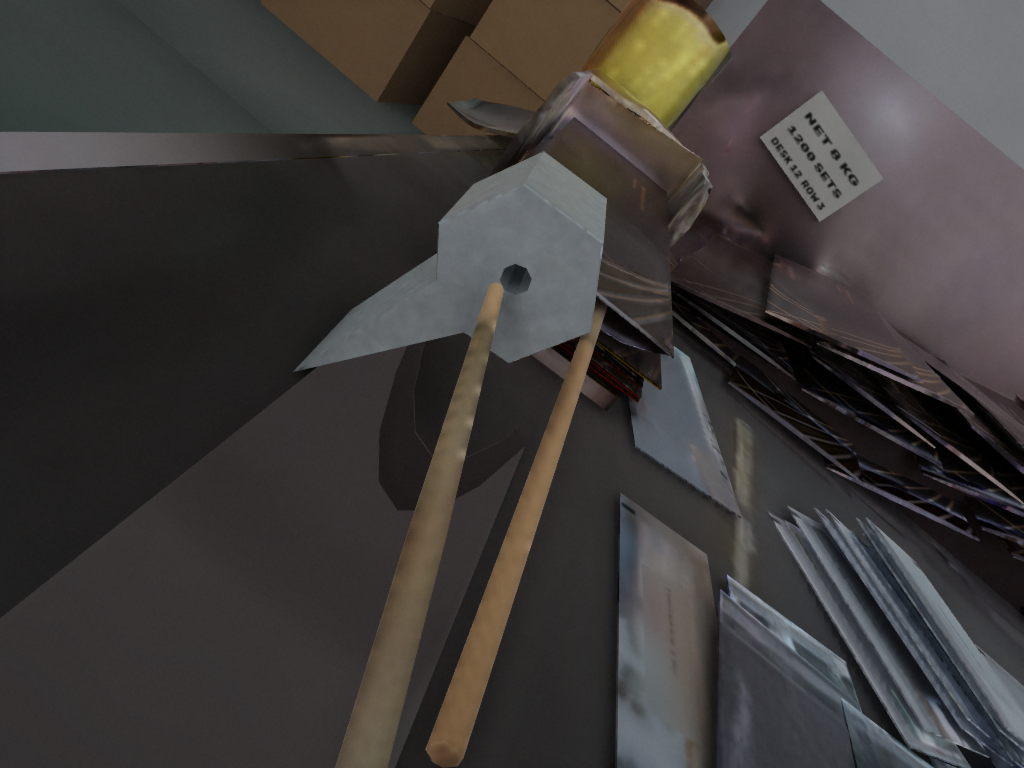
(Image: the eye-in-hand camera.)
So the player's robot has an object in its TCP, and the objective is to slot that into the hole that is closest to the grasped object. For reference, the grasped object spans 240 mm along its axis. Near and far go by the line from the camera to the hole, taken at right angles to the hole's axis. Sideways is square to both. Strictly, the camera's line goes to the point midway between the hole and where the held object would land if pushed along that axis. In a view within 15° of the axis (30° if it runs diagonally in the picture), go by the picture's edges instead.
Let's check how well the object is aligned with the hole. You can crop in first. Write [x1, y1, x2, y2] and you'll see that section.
[420, 240, 550, 370]
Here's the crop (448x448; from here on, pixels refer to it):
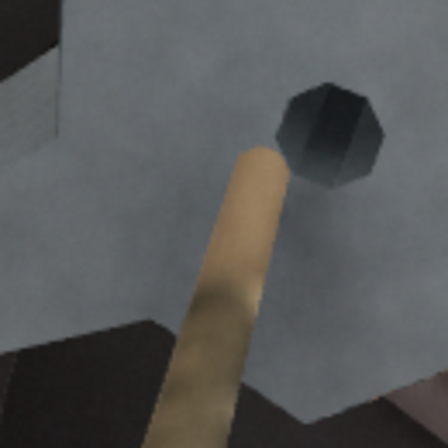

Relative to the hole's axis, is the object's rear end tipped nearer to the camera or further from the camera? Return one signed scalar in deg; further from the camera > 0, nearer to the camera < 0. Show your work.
Leading end at (264, 162)
20 mm back along its center line: (204, 375)
If it were straight, that would be at (202, 294)
The difference has a component of 78.1 px further from the camera
At about 18.64 px/mm, that's 78.1 / 18.64 = 4.2 mm
Its rear end leans asin(4.2 / 20) = 12° that way, so its leading end points nearer to the camera
Answer: +12

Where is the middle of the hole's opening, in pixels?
(329, 136)

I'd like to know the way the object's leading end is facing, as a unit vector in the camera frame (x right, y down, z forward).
[0.13, -0.63, 0.77]

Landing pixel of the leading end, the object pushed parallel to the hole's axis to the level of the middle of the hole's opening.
(281, 124)
